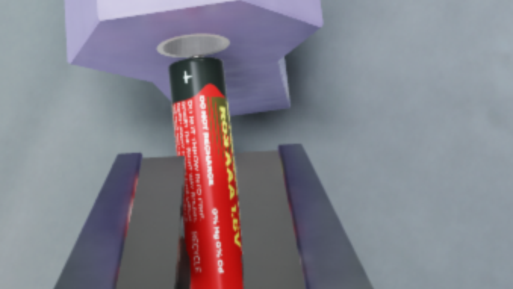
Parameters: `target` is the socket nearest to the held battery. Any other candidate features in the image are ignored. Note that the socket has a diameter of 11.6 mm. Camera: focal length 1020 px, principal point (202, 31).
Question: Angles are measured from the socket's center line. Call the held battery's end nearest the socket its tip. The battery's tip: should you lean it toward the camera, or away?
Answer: away

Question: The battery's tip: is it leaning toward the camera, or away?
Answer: toward

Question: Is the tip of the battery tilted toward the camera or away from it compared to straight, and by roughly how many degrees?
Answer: Toward the camera, 5°
